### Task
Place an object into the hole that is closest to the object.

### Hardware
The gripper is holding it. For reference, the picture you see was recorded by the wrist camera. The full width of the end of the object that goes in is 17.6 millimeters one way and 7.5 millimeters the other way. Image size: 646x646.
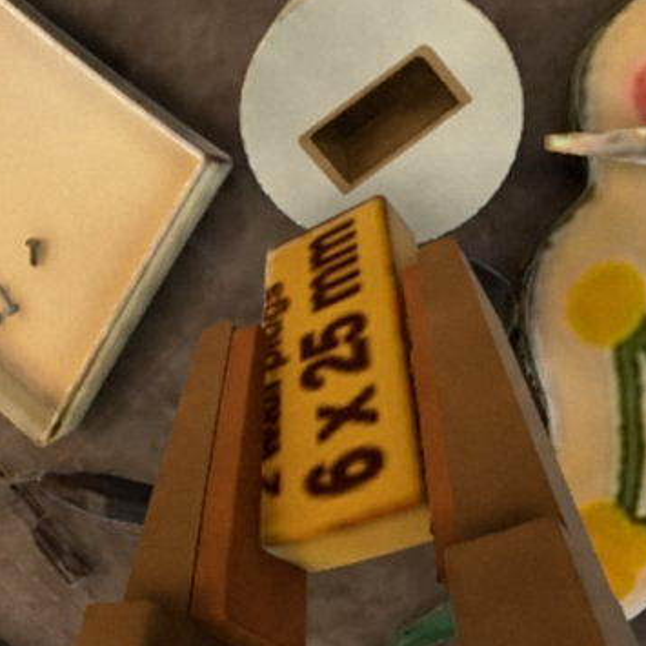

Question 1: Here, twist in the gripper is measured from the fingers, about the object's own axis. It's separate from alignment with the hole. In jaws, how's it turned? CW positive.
-6°
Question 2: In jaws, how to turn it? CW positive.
+6°
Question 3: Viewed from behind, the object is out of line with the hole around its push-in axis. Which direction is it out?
Clockwise
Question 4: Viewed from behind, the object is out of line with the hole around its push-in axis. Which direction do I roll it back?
Counterclockwise
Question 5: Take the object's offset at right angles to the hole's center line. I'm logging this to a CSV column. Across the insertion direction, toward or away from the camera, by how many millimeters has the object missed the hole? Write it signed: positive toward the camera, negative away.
-12
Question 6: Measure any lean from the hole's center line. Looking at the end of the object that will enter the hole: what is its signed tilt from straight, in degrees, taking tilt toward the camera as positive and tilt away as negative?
15°
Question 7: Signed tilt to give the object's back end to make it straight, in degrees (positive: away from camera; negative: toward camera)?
-15°
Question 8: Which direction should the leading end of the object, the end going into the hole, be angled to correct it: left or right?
left
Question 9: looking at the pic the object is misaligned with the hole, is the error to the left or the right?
to the left
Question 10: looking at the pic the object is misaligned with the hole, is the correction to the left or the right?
to the right
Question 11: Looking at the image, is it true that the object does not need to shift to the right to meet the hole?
No
